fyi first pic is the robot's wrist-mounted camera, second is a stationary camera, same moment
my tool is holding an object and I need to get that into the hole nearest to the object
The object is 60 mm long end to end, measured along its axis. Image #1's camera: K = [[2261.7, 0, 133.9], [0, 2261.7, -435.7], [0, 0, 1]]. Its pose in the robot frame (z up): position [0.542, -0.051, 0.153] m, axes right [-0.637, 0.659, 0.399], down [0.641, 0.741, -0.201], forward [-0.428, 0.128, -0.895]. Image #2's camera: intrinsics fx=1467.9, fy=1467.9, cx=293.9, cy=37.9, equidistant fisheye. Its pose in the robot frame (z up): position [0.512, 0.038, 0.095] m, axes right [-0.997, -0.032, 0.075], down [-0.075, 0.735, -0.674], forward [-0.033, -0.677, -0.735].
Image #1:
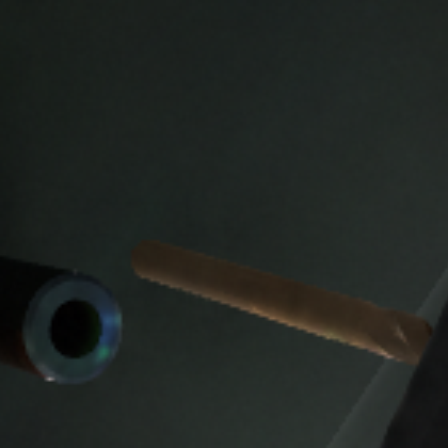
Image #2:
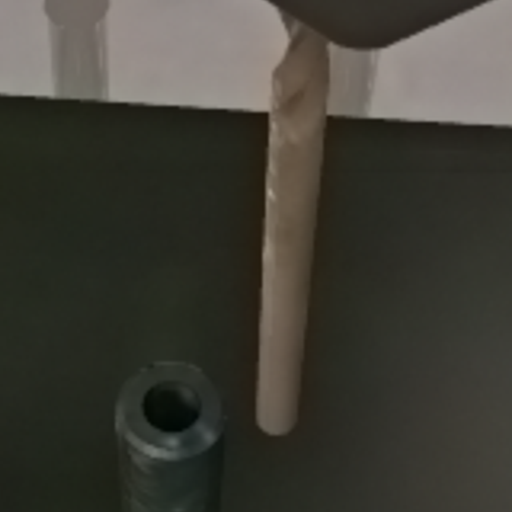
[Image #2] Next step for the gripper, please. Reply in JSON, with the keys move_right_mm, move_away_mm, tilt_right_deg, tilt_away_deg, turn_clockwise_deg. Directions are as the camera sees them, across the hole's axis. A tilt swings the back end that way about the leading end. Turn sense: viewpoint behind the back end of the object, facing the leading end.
{"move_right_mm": -6.0, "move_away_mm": 0.4, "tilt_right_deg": 2, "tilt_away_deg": 2, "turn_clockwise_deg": 0}
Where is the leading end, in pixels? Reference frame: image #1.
[146, 257]
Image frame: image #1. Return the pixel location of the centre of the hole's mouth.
[75, 329]
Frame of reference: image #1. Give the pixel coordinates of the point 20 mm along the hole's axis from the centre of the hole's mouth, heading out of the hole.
[219, 367]
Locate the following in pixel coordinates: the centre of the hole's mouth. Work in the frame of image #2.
[171, 406]
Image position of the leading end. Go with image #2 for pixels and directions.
[276, 418]
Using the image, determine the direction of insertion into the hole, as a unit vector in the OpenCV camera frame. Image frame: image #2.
[-0.07, 0.67, 0.74]
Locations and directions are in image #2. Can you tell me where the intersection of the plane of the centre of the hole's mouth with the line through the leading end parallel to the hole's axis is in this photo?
[276, 421]
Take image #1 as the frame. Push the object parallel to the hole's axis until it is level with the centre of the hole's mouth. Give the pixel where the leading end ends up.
[144, 257]
